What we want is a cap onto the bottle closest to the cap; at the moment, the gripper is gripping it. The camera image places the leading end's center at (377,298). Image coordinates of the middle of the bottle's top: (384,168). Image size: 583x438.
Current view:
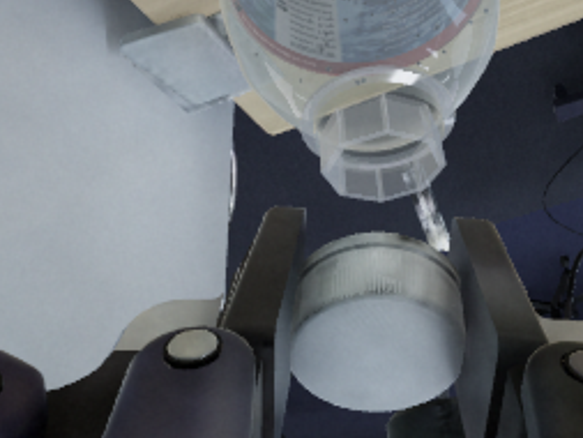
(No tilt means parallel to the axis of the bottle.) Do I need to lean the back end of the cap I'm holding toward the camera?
No.

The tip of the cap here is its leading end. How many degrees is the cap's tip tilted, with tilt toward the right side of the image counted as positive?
4.1°

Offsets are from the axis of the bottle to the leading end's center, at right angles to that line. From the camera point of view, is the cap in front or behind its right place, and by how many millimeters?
Behind, 2.8 mm

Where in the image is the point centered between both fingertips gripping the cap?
(376,263)

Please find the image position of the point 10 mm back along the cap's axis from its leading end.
(377,347)

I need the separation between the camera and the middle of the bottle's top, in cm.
10.9 cm

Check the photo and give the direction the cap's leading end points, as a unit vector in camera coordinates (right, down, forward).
[-0.02, -0.53, 0.85]

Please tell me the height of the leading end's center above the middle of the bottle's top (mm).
23.9

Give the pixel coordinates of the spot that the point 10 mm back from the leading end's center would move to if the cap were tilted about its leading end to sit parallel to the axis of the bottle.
(383,358)

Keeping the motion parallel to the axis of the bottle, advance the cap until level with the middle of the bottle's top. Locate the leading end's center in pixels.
(364,179)
